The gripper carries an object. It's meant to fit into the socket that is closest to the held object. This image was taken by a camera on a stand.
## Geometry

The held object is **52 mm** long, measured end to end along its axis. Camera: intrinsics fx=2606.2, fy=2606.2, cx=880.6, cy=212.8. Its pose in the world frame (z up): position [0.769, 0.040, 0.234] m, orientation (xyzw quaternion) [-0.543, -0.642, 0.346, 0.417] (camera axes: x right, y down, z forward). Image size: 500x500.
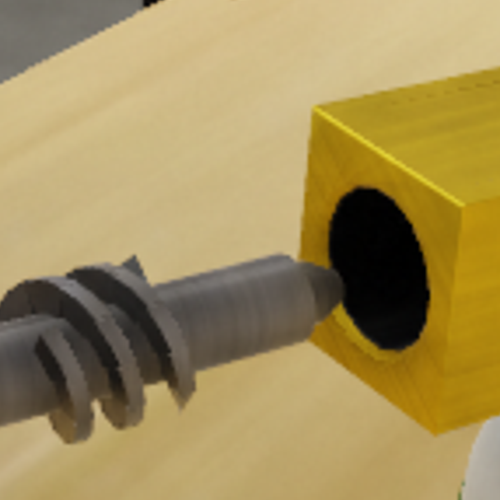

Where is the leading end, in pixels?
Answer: [337, 285]
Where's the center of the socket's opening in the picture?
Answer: [373, 269]
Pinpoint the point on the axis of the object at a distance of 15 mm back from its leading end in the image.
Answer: [162, 332]
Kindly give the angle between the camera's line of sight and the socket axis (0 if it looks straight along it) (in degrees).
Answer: 57
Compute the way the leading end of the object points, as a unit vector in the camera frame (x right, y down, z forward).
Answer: [0.70, -0.21, 0.68]
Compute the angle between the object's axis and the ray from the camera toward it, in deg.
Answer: 59
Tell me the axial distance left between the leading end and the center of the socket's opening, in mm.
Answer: 2
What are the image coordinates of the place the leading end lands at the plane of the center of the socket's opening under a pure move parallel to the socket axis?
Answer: [362, 278]
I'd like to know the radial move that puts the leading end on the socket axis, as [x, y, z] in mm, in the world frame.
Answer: [0.9, 1.0, 1.4]
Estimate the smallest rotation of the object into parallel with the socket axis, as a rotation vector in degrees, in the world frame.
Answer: [0, 0, 1]
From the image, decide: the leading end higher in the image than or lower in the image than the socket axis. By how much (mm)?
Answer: 0 mm
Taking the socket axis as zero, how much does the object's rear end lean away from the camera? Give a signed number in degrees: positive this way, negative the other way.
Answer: +1
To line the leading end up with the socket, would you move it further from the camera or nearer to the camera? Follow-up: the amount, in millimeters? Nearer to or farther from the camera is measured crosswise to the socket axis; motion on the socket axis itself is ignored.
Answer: 2 mm nearer
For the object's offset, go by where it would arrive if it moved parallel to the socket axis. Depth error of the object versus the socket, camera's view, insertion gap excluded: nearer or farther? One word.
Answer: farther
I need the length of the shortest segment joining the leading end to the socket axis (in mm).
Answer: 2
